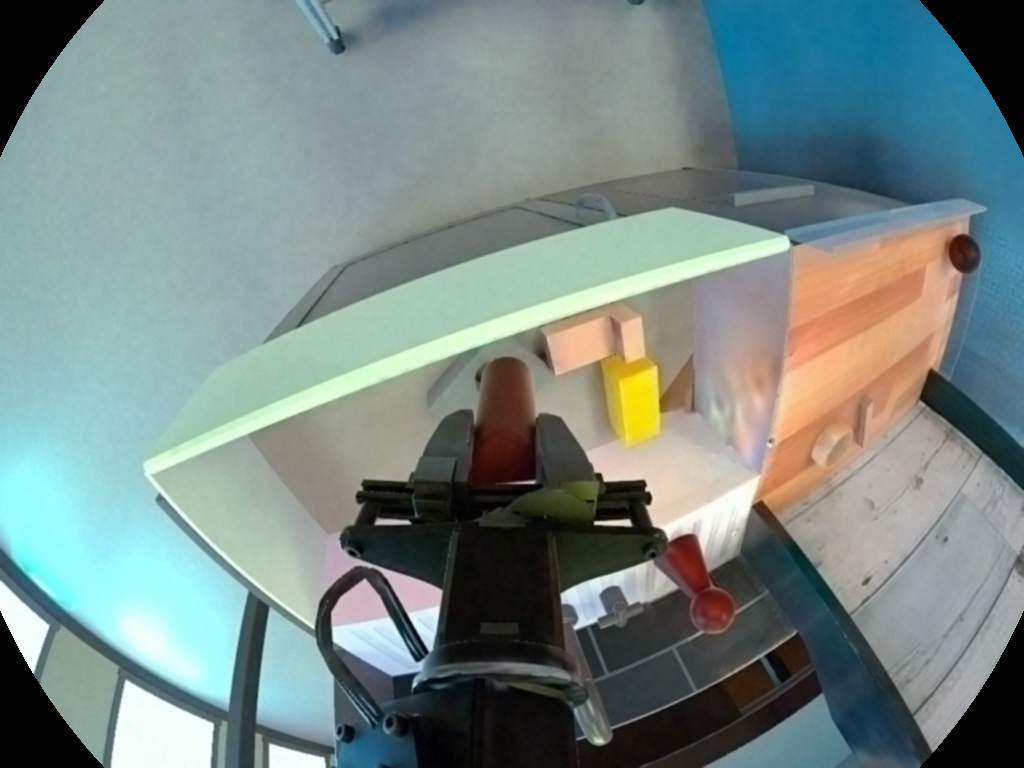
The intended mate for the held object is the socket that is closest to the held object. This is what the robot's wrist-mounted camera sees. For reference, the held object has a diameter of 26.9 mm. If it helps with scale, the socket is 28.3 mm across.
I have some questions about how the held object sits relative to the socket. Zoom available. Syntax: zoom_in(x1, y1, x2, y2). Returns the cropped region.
zoom_in(370, 220, 650, 500)
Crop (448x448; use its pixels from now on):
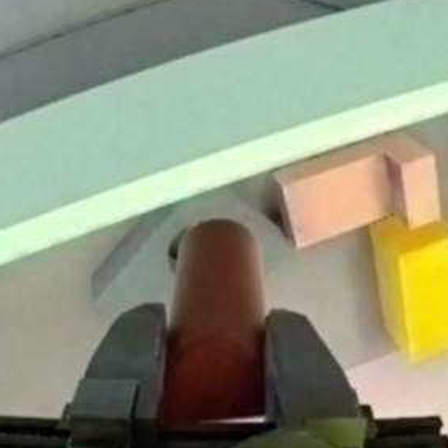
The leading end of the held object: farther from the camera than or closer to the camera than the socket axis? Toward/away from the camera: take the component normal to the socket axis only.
Closer
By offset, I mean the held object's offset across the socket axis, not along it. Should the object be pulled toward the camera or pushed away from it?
pushed
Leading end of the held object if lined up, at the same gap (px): [219, 288]
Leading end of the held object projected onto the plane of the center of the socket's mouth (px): [205, 222]
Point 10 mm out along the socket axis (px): [210, 267]
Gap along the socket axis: 24 mm
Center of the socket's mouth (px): [205, 254]
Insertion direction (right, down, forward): [-0.22, -0.49, 0.85]
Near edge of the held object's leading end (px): [205, 219]
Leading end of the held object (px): [219, 254]
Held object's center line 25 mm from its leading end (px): [218, 296]
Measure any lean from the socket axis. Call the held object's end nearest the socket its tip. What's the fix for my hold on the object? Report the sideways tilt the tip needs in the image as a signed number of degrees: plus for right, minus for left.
-12°
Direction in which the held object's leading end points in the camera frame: [0.00, -0.50, 0.87]
